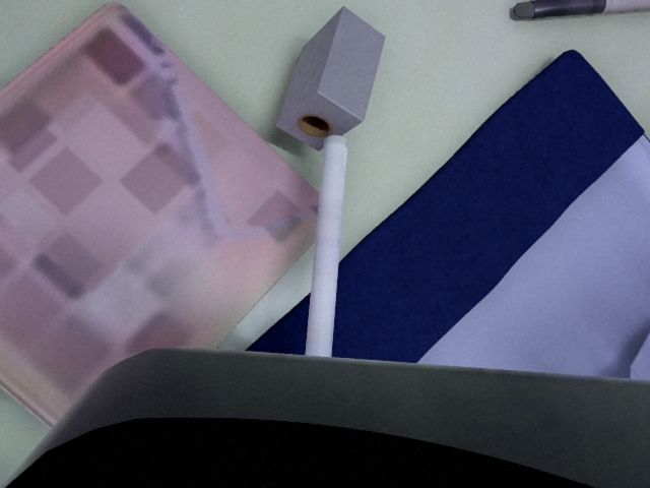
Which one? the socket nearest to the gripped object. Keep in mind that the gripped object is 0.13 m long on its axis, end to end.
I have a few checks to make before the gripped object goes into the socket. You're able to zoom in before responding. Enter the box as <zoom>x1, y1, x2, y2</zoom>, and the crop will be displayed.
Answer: <zoom>270, 70, 420, 220</zoom>
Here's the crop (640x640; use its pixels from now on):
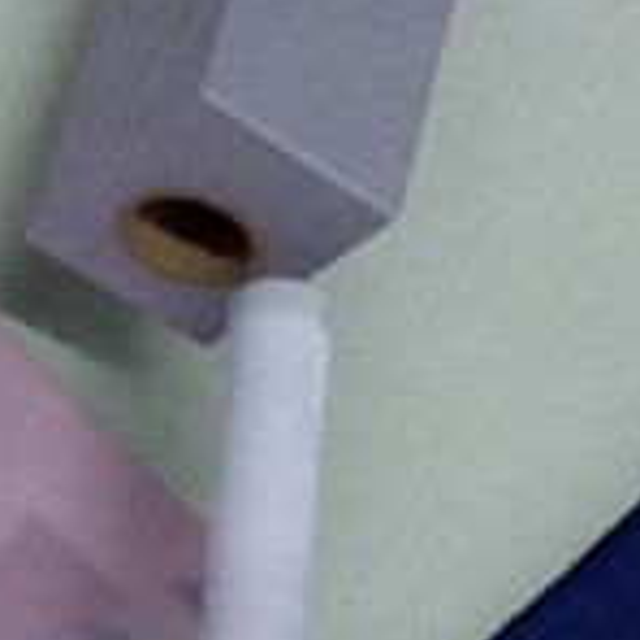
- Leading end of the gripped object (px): (281, 292)
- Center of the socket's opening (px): (189, 239)
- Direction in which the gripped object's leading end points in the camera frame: [0.08, -0.96, 0.25]
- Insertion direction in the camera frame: [0.23, -0.88, 0.40]
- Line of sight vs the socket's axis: 55°
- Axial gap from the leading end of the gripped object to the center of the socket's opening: 2.8 mm
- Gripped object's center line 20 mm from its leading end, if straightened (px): (216, 528)
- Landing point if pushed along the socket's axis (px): (290, 261)

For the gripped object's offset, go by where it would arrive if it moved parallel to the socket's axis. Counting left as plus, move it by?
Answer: 7.5 mm

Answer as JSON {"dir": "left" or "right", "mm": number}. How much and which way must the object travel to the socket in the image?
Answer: {"dir": "left", "mm": 7.5}

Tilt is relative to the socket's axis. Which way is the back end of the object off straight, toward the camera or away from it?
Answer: Away from the camera, by 9°.

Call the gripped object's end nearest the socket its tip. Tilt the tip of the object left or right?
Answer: Right

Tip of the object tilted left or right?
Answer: Left
